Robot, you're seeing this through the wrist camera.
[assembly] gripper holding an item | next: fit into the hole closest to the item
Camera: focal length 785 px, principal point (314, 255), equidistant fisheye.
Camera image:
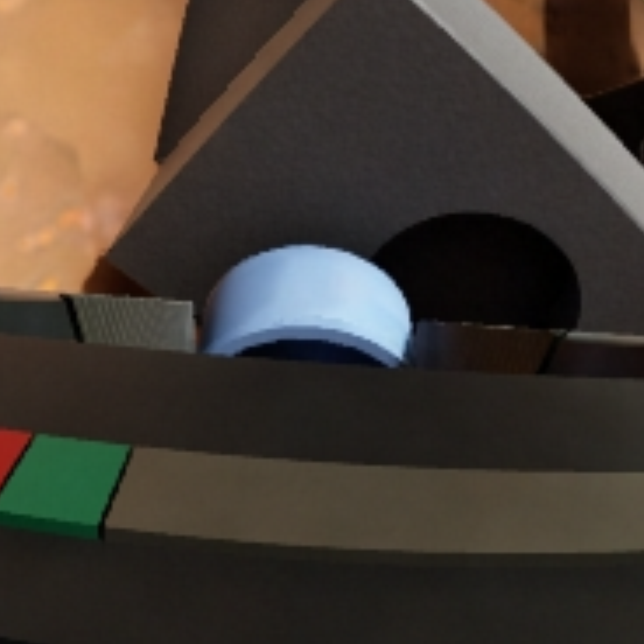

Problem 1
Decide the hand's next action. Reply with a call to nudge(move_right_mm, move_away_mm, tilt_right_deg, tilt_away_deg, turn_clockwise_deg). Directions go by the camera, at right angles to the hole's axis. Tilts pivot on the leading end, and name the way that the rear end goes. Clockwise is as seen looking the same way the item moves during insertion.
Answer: nudge(24.8, -3.8, -7, -1, 0)
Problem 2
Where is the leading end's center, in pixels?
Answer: (306, 323)
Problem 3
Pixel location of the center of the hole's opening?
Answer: (468, 310)
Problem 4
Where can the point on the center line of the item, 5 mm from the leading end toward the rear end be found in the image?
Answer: (305, 345)
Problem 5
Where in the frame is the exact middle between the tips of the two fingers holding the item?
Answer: (303, 355)
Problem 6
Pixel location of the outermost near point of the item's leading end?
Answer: (308, 240)
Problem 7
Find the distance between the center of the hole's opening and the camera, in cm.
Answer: 12.2 cm
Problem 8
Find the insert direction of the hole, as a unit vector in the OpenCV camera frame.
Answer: [0.14, -0.57, 0.81]
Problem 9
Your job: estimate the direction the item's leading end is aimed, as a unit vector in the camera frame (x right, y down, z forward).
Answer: [0.02, -0.59, 0.81]
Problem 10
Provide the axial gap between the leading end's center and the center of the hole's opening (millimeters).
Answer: 2.4 mm
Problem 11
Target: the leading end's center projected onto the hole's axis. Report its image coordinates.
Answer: (468, 320)
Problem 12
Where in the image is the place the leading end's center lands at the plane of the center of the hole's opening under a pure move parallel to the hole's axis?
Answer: (308, 313)
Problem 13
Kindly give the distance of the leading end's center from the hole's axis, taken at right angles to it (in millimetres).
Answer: 25.1 mm
